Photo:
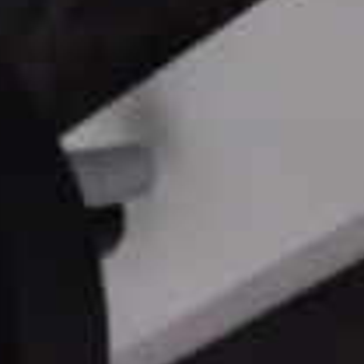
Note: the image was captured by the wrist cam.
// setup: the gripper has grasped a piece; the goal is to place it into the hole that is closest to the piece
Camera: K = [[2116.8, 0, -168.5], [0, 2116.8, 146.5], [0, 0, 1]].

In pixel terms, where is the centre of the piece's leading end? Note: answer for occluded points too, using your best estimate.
(143, 169)

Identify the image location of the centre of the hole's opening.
(90, 217)

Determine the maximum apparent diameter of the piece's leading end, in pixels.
57 px

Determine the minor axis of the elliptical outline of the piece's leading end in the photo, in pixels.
42 px

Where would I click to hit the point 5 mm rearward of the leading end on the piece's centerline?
(100, 176)

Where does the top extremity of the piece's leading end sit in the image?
(137, 142)

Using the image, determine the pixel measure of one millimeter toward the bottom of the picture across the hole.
12.2

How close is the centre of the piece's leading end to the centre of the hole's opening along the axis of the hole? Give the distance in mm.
2.0 mm

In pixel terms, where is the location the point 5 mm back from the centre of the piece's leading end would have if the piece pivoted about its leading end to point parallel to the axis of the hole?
(107, 177)

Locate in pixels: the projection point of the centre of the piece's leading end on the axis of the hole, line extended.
(76, 221)

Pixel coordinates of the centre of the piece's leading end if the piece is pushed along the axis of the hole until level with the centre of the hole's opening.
(156, 166)

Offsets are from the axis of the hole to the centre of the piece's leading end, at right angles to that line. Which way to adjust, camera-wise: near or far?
Far.

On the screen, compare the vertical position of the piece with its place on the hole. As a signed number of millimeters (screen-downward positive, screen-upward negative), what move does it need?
+2.8 mm

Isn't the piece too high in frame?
Yes

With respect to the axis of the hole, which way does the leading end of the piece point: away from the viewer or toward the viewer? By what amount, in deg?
toward, 7 degrees
